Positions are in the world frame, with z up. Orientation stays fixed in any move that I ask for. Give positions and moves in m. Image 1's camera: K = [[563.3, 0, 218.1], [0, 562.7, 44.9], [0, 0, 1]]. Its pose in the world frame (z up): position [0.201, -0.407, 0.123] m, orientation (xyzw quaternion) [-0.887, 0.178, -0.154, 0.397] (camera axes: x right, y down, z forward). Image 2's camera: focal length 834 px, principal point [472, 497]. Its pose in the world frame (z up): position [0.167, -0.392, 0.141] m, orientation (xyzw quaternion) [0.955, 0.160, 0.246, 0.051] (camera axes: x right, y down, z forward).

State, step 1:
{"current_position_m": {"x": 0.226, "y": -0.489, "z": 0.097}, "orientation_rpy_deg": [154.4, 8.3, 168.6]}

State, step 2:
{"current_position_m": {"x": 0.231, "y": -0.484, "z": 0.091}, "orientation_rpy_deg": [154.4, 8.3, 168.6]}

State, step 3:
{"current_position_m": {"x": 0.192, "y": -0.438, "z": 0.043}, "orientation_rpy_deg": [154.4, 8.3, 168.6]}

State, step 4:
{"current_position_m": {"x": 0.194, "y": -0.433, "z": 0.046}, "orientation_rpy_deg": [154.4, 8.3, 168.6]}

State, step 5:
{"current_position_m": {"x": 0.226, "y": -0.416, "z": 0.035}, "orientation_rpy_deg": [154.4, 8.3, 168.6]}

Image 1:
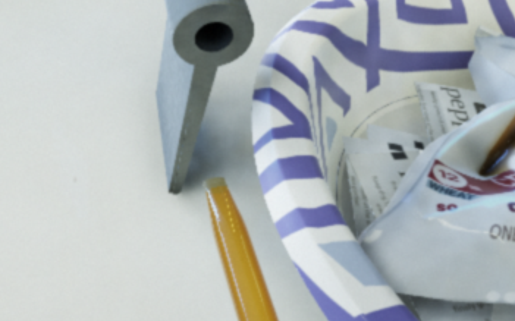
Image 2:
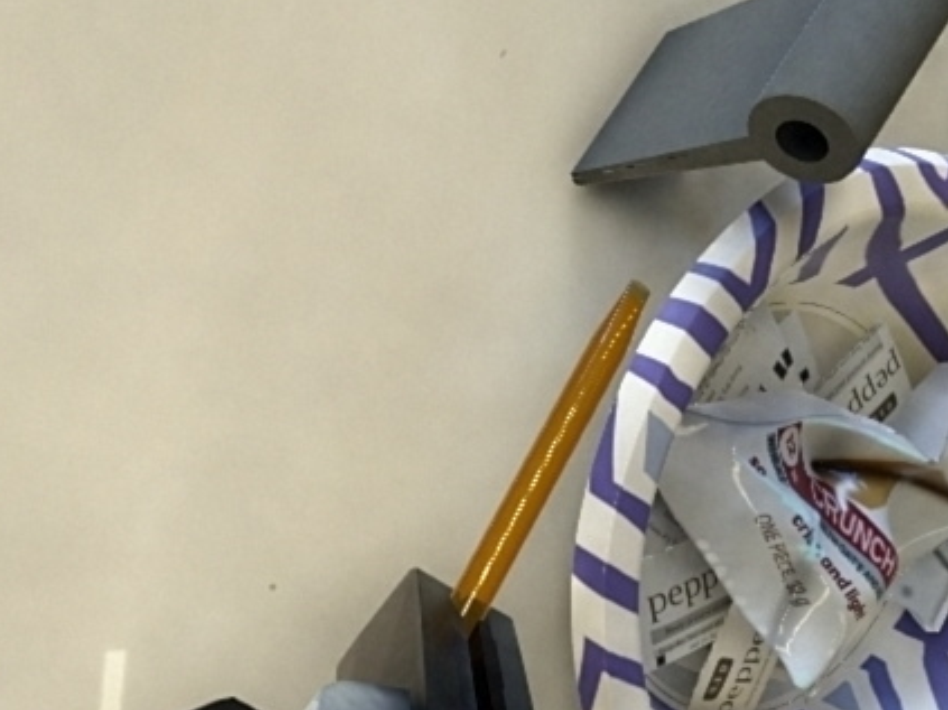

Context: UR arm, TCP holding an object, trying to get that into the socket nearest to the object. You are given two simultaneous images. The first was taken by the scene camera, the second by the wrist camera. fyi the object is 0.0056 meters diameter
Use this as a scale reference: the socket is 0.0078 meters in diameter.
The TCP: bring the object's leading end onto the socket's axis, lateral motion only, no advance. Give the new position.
{"x": 0.229, "y": -0.417, "z": 0.044}
